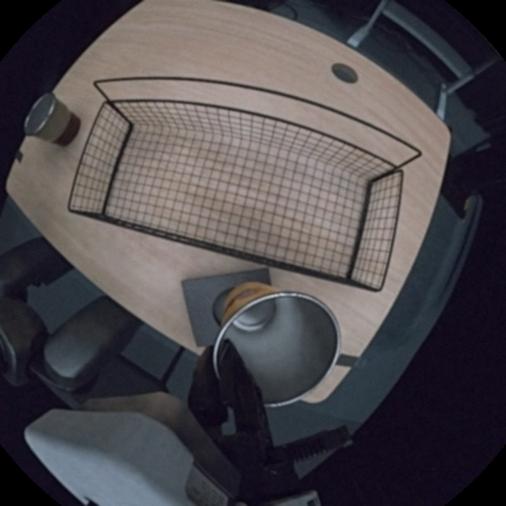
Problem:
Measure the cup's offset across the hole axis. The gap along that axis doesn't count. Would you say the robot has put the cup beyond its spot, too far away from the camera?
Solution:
No

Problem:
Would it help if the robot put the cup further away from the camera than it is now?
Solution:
Yes

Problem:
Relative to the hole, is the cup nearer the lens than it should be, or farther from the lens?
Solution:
Nearer

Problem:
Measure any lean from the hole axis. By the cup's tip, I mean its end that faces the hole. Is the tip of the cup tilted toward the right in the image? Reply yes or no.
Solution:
no

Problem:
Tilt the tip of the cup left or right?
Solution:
Right

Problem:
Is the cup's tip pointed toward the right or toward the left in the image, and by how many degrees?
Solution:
Toward the left, 8°

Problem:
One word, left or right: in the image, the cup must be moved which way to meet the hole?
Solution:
left
